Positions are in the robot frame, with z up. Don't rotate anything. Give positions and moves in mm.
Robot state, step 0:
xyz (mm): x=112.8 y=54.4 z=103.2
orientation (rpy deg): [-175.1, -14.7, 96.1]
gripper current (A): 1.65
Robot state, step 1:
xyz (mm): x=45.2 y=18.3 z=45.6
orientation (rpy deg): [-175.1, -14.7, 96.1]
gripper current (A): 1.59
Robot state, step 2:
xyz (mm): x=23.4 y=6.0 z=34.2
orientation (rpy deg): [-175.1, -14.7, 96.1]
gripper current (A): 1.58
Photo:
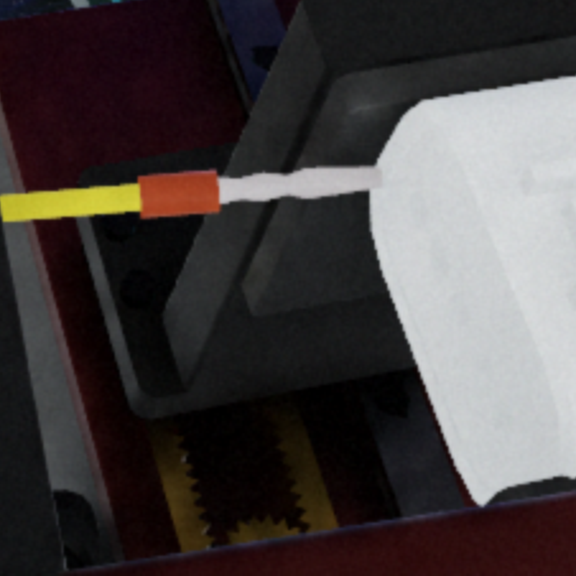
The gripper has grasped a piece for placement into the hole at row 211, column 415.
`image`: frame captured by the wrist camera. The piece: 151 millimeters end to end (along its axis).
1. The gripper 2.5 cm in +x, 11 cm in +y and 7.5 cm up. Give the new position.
x=48.4 y=116.0 z=109.2

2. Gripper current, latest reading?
1.58 A

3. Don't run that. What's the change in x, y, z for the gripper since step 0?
x=-89.4 y=-48.4 z=-69.0
